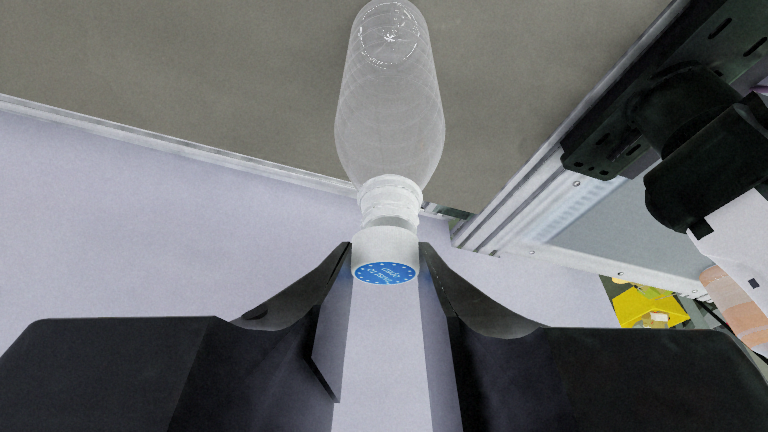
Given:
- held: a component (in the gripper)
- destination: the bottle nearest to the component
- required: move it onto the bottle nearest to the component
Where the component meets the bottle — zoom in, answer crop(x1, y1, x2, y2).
crop(340, 190, 460, 310)
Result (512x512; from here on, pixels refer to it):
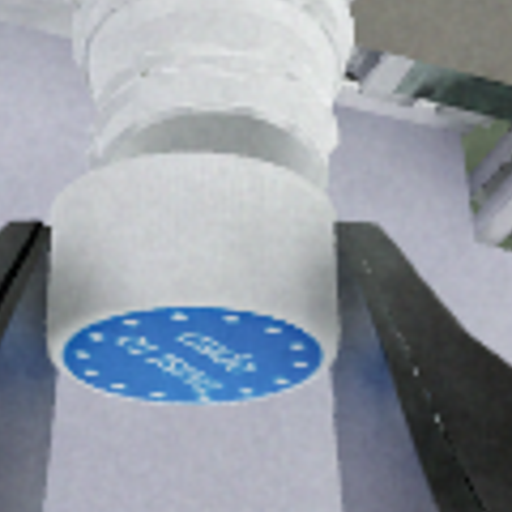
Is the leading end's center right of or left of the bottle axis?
Left
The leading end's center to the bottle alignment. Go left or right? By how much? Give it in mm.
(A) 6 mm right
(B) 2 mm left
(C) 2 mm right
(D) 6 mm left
C
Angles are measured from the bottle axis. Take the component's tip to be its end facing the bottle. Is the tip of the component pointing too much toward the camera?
Yes
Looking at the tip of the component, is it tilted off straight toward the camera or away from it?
Toward
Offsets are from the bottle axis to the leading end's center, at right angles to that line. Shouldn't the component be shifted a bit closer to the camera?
Yes
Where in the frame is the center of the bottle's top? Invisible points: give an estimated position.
(212, 179)
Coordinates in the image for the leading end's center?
(192, 221)
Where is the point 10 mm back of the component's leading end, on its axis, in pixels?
(192, 309)
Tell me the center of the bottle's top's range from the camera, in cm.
15.2 cm
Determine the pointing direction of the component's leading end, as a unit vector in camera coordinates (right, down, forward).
[0.01, -0.85, 0.52]
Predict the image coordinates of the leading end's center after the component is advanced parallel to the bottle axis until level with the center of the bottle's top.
(193, 194)
